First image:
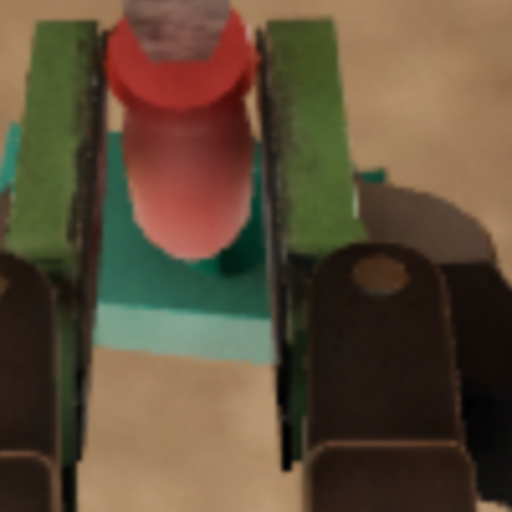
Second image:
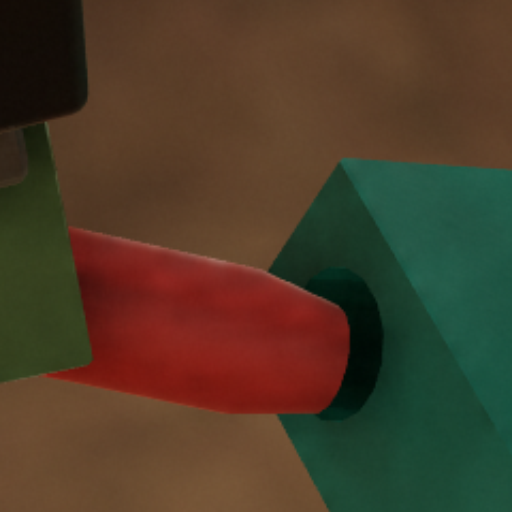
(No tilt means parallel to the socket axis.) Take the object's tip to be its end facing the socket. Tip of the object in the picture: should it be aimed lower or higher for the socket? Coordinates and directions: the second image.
higher
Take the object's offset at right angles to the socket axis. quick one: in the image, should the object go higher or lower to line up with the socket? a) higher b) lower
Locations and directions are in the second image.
a
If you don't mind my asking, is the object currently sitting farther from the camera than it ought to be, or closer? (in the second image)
closer
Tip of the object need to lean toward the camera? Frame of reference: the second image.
No
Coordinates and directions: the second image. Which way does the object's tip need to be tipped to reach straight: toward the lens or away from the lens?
Away from the lens, by 12°.
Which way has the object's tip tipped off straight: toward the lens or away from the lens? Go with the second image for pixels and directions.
Toward the lens, by 12°.
